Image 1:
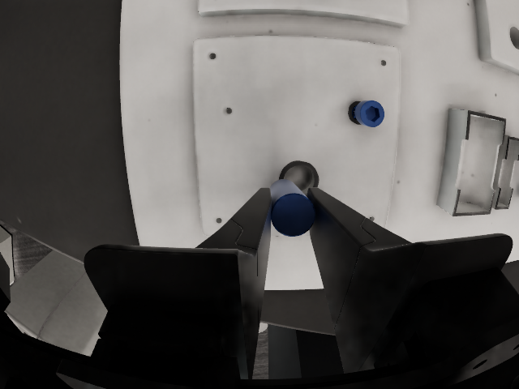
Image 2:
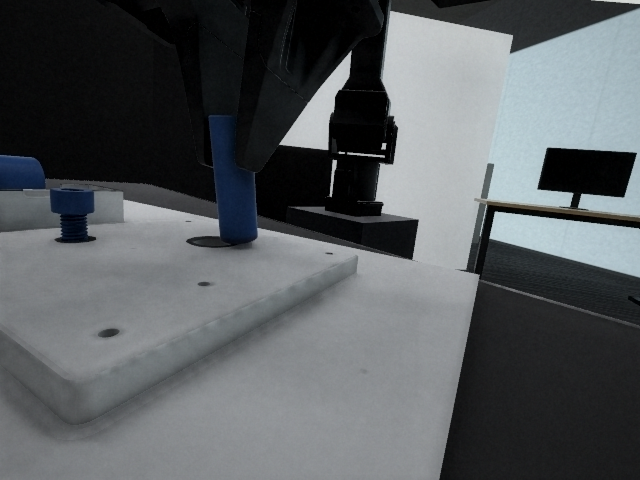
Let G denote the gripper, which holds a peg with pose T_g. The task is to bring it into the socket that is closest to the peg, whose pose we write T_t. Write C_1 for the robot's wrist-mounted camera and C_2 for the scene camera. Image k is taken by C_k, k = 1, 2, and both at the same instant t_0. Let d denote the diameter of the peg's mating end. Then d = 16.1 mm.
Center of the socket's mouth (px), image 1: [299, 180]
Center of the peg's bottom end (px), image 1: [283, 193]
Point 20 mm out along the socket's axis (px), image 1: [304, 192]
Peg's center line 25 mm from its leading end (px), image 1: [287, 202]
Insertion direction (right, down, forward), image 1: [0.01, -0.32, 0.95]
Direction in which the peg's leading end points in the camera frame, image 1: [0.01, -0.15, 0.99]
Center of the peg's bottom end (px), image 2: [239, 238]
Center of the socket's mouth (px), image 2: [213, 241]
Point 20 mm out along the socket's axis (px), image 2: [215, 195]
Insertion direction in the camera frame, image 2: [-0.10, 0.97, 0.20]
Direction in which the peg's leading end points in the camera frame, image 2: [-0.02, 0.94, 0.35]
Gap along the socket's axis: 2.2 mm
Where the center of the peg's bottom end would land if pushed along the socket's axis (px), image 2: [239, 242]
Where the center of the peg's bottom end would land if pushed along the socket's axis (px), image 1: [282, 192]
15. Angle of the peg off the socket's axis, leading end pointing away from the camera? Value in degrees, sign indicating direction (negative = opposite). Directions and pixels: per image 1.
9
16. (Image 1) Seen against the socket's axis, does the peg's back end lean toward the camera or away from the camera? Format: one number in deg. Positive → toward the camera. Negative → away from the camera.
9
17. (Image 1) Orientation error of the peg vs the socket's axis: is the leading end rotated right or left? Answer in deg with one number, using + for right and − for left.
-3
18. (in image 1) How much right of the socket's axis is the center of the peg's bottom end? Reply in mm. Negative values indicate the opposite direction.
-10.3
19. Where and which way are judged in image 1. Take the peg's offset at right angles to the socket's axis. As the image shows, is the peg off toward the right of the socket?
No
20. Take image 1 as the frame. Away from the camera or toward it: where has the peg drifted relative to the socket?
Away from it
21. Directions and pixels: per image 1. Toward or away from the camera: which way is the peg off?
Away from the camera
